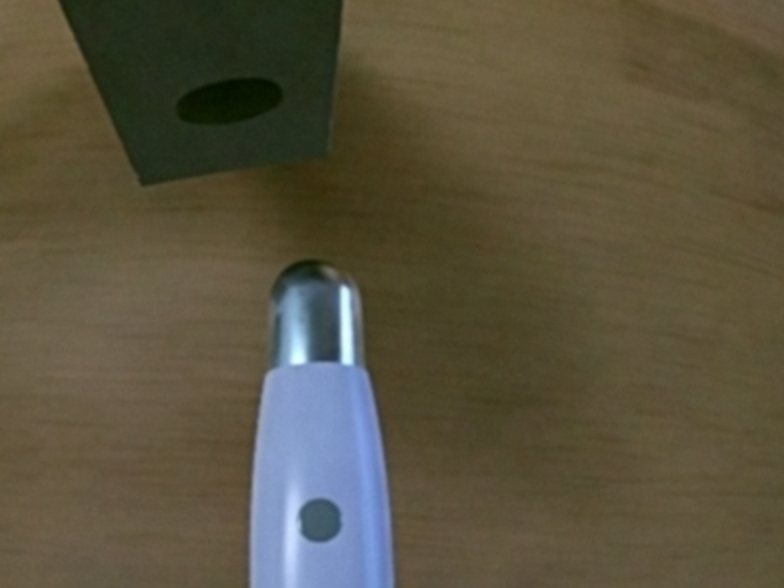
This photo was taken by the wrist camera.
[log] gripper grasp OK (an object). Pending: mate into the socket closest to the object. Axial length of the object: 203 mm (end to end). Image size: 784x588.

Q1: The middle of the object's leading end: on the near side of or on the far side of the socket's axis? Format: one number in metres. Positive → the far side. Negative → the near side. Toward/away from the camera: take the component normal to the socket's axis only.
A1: -0.0045

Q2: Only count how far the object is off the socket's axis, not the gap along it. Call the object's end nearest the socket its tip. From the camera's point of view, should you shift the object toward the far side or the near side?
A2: The far side

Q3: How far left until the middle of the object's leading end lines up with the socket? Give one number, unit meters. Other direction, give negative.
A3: 0.0084

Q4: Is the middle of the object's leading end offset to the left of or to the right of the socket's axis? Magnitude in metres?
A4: right, 0.0084 m

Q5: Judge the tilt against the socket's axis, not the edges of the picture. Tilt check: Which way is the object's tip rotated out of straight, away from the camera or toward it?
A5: The tip is rotated 11° away from the camera.

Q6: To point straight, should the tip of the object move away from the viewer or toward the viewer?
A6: toward

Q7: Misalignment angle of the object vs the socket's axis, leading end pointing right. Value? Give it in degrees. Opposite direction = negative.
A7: 7

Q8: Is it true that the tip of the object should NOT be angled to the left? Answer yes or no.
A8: no
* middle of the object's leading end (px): (313, 263)
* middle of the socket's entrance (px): (229, 102)
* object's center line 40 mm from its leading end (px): (321, 547)
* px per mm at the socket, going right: 6.1

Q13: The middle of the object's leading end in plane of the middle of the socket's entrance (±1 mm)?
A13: no
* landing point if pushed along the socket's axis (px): (277, 78)
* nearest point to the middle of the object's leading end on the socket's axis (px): (257, 283)
